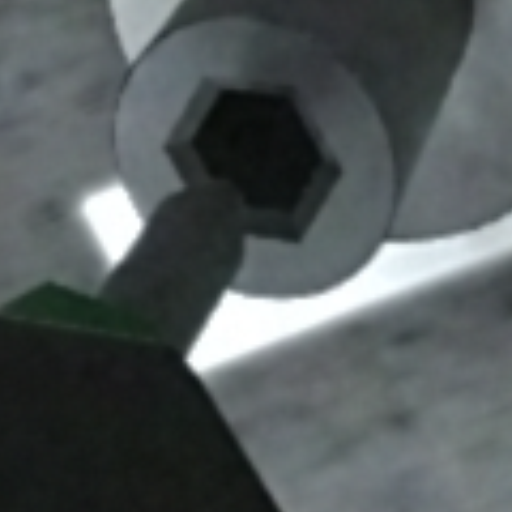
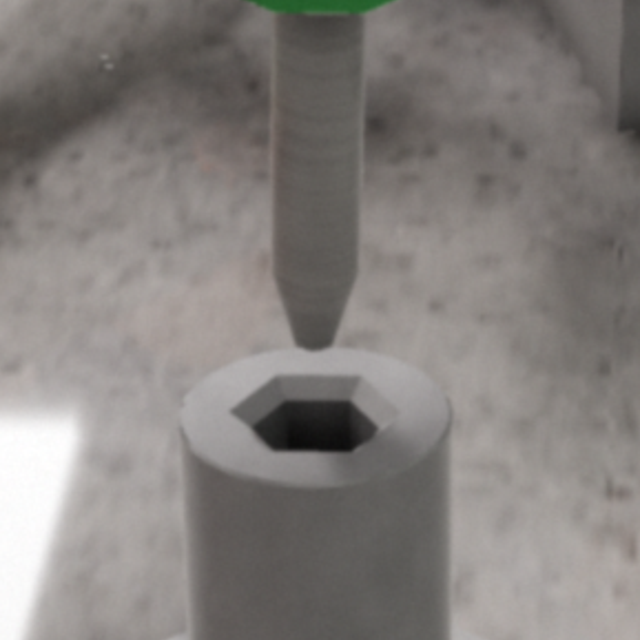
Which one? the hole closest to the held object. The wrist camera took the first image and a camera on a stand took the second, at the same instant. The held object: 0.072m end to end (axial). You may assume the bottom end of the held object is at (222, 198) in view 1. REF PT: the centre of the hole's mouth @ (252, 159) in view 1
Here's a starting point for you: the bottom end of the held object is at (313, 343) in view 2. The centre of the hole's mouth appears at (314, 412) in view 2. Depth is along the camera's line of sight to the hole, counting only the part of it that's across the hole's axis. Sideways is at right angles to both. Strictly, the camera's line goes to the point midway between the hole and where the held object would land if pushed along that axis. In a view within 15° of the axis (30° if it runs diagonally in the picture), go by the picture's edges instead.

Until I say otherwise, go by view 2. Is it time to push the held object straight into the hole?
Yes. It's lined up and straight, so push it straight in.
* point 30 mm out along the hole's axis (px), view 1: (129, 370)
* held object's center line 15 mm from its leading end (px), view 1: (162, 293)
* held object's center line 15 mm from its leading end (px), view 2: (316, 174)
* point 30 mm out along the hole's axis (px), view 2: (307, 67)
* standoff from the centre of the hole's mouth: 5.9 mm
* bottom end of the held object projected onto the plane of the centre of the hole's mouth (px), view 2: (315, 408)
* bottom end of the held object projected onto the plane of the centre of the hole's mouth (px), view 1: (244, 162)
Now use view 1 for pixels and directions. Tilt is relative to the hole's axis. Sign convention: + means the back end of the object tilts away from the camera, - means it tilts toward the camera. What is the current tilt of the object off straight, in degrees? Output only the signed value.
-2
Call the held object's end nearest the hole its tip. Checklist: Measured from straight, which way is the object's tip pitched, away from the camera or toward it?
The tip is pitched 2° away from the camera.
